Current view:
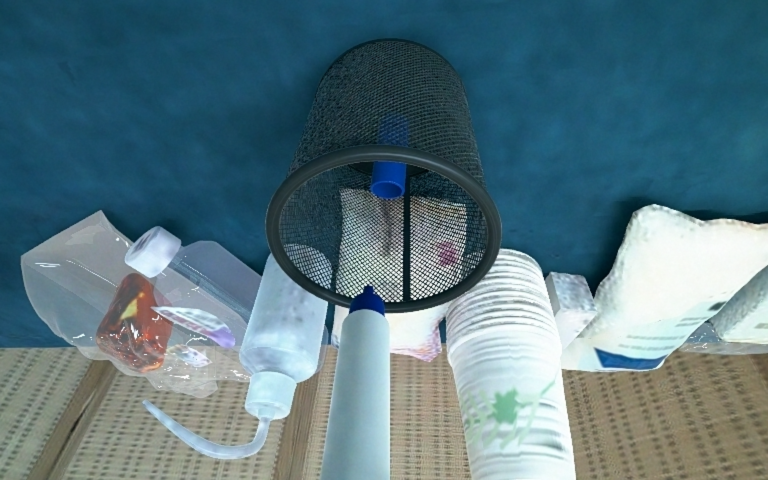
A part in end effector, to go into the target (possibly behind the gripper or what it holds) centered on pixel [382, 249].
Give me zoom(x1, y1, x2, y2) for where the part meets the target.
zoom(200, 90, 590, 480)
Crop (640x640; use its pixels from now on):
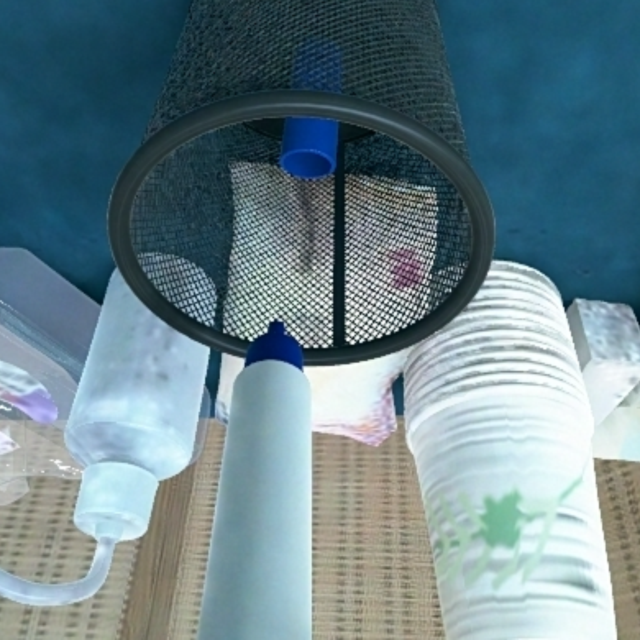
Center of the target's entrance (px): (299, 261)
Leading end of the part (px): (276, 326)
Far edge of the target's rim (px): (290, 361)
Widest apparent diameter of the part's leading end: 17 px
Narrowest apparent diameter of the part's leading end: 14 px
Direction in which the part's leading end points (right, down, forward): [0.01, -0.49, 0.87]
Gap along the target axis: 8.3 mm
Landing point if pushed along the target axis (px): (278, 299)
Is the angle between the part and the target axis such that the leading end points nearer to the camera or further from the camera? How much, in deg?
Further, 17 degrees
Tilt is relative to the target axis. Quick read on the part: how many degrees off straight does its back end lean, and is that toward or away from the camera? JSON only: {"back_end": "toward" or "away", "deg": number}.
{"back_end": "toward", "deg": 17}
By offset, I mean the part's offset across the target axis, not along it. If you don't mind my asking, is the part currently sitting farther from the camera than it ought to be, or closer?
farther
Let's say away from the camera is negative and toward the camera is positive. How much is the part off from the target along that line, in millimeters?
-14.8 mm
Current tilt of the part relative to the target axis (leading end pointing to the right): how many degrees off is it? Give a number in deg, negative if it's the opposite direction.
-1
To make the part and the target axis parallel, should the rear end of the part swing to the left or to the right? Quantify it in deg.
Left, 1 degree
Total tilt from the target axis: 17 degrees
